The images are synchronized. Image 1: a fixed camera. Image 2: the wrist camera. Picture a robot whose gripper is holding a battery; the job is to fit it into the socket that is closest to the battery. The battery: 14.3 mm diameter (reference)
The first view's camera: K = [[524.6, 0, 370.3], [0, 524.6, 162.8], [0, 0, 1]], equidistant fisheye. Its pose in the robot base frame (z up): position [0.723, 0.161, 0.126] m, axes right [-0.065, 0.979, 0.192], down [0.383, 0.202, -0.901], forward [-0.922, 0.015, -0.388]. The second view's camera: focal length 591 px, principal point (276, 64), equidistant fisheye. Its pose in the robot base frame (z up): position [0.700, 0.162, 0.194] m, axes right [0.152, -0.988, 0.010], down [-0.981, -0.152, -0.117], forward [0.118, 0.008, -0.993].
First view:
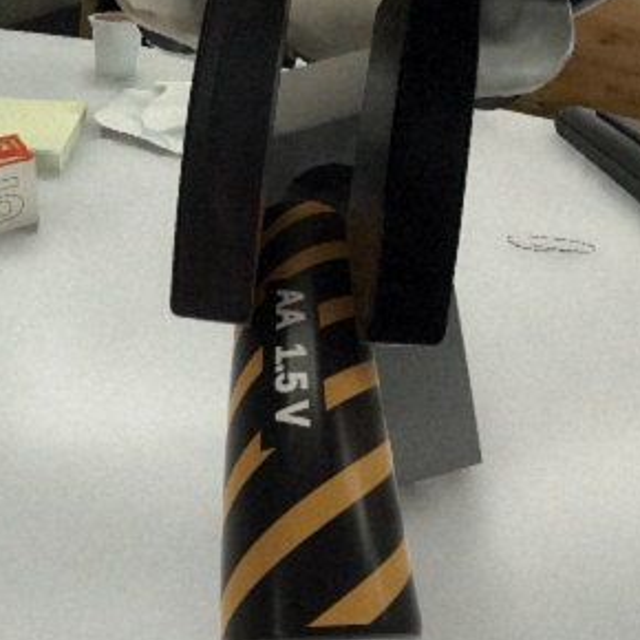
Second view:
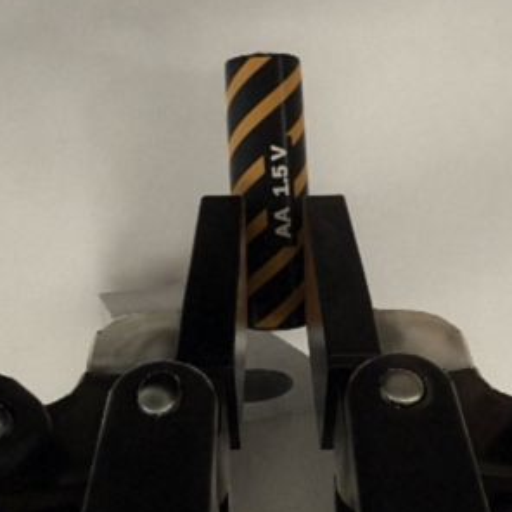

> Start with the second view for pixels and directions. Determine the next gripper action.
Tilt the battery's rear end 4° towards the camera, pivoting on its leading end. Shift the battery 6 mm left and 3 mm away from the camera. Then slide it straight in.
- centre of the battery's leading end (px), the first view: (299, 242)
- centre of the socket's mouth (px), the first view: (331, 210)
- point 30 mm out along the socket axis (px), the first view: (355, 347)
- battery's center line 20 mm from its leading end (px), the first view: (303, 362)
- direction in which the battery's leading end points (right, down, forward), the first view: [-0.12, -0.48, 0.87]
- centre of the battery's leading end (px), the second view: (277, 322)
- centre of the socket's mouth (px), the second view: (251, 384)
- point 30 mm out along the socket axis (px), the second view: (239, 235)
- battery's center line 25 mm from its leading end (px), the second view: (269, 188)
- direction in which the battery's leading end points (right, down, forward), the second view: [0.06, 0.98, -0.19]
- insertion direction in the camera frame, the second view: [0.07, 0.99, -0.12]
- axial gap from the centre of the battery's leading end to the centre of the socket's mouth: 13 mm
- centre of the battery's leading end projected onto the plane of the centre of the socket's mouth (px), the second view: (281, 387)
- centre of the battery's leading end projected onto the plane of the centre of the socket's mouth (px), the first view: (296, 193)
